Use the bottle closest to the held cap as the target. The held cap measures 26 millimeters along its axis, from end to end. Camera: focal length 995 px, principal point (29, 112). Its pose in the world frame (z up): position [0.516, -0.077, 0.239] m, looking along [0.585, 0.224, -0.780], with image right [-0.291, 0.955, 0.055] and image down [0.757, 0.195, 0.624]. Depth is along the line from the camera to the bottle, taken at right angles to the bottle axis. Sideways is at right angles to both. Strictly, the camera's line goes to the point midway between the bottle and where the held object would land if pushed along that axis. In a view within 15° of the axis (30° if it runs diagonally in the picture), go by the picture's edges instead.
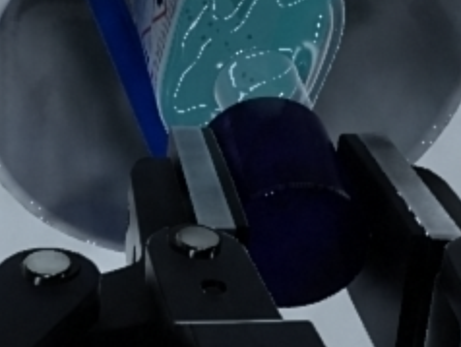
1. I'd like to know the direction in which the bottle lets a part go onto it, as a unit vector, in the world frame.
[0.00, 0.00, -1.00]
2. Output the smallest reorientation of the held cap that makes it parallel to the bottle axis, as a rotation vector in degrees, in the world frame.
[-7, 6, 0]
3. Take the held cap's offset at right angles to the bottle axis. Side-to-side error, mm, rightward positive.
-3.4 mm
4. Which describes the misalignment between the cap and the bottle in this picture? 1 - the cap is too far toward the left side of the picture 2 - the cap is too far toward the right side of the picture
1
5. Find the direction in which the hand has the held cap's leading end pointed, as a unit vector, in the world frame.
[0.10, 0.12, -0.99]
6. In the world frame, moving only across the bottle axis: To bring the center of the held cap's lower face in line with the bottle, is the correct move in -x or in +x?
-x
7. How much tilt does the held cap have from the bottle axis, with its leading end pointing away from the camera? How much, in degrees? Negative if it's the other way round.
9.2
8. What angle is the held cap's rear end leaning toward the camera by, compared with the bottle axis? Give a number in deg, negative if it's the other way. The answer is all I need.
9.2
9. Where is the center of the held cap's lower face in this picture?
(261, 152)
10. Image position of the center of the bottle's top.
(257, 85)
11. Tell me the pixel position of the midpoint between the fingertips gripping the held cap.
(264, 191)
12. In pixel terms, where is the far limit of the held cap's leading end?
(280, 202)
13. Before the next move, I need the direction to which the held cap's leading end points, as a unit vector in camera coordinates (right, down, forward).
[0.03, -0.51, 0.86]
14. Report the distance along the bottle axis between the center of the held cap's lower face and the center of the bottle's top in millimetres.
17.3 mm
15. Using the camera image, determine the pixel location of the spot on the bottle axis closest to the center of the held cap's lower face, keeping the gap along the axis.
(281, 147)
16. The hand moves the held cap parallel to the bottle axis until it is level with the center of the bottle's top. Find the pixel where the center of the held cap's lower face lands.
(239, 90)
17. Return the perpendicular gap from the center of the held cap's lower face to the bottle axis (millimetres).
3.4 mm
